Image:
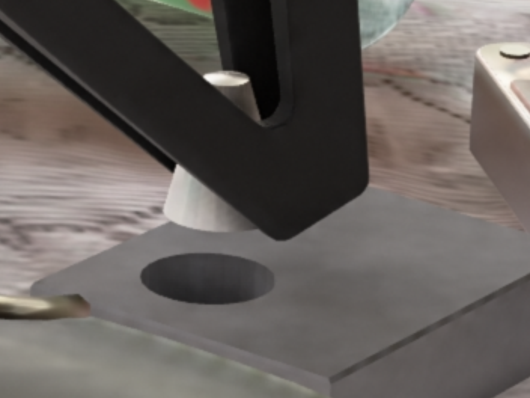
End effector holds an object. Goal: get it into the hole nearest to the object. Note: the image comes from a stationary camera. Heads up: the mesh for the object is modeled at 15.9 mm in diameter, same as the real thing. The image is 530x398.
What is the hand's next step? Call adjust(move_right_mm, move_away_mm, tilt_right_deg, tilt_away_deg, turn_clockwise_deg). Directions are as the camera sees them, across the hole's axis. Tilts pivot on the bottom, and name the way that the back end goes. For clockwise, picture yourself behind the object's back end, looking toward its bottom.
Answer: adjust(-1.8, -2.5, 2, 0, 0)
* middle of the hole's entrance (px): (208, 278)
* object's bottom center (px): (224, 211)
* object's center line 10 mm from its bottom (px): (224, 139)
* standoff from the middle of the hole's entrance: 8.4 mm
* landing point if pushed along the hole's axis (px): (222, 271)
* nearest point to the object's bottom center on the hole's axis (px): (210, 218)
